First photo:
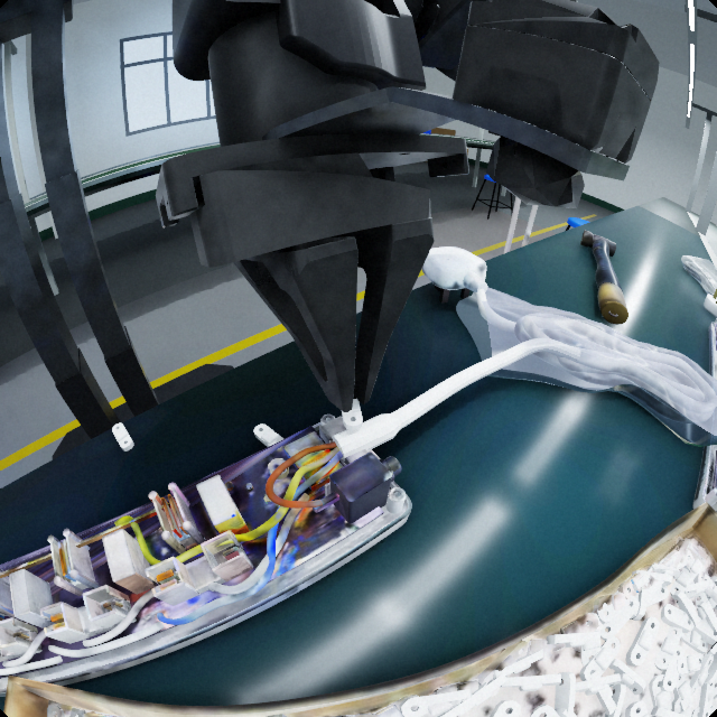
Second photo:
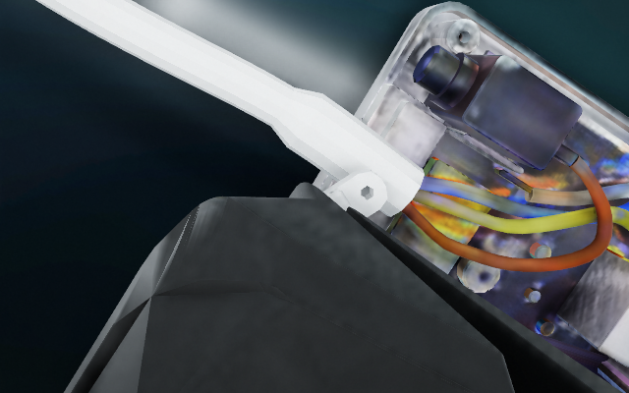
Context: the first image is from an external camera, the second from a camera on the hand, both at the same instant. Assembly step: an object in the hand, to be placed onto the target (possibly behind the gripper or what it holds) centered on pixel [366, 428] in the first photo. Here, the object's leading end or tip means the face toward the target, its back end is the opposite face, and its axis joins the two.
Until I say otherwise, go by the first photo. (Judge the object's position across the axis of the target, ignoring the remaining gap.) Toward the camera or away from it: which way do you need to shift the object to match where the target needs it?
Toward

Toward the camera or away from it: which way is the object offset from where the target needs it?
Away

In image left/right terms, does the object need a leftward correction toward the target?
No

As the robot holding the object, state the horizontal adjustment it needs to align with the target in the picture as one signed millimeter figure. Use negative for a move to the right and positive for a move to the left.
-7.0 mm
